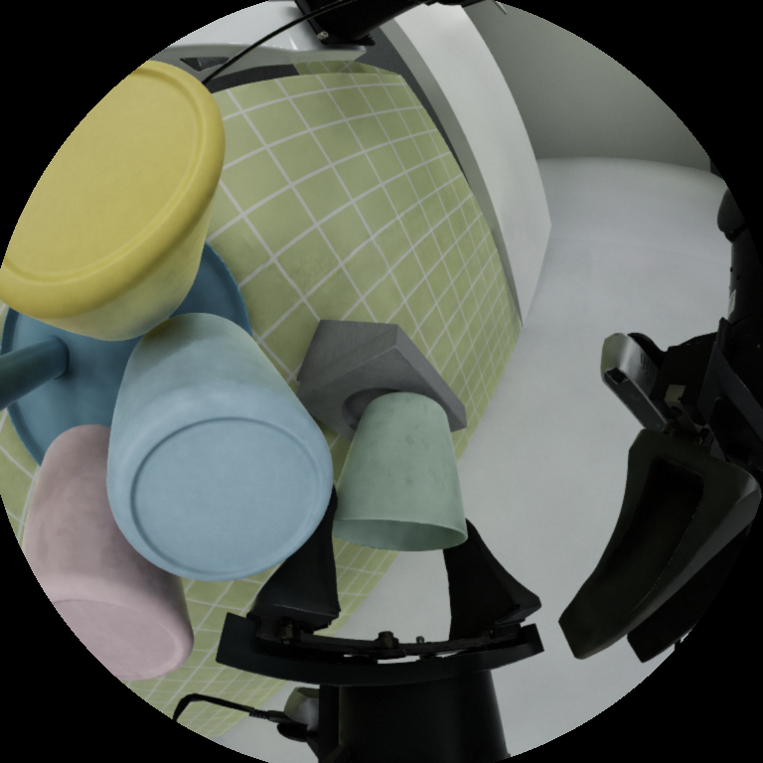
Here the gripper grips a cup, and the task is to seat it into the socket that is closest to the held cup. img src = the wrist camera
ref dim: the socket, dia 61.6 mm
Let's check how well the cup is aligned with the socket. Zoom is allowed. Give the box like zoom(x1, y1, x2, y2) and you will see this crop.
zoom(300, 340, 550, 590)
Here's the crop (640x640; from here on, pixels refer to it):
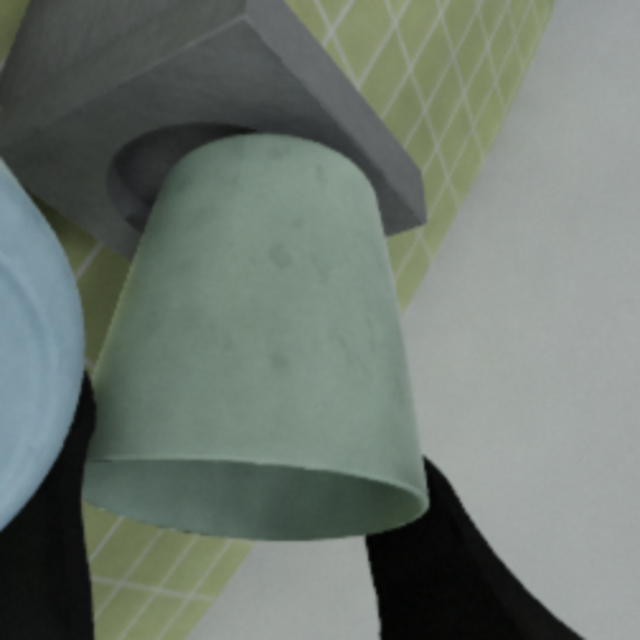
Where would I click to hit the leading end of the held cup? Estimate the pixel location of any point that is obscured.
[268, 198]
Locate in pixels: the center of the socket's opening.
[215, 197]
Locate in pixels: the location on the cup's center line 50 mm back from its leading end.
[255, 371]
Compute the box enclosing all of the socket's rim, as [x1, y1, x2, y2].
[105, 122, 326, 256]
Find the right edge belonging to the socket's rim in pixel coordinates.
[325, 206]
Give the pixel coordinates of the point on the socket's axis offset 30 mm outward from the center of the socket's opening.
[204, 292]
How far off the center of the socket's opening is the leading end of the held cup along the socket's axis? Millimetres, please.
4 mm
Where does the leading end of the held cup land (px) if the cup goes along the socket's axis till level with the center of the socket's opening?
[268, 187]
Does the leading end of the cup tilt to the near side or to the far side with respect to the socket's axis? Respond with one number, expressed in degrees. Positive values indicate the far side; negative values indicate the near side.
+1
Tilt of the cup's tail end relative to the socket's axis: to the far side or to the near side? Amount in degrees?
Near side, 1°
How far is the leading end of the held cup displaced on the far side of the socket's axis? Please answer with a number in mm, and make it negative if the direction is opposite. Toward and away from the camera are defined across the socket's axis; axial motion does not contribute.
-7
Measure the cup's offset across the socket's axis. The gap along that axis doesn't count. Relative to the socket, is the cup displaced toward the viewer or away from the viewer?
Toward the viewer
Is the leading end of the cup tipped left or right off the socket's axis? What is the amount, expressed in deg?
0°
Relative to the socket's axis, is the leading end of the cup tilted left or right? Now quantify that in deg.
0°
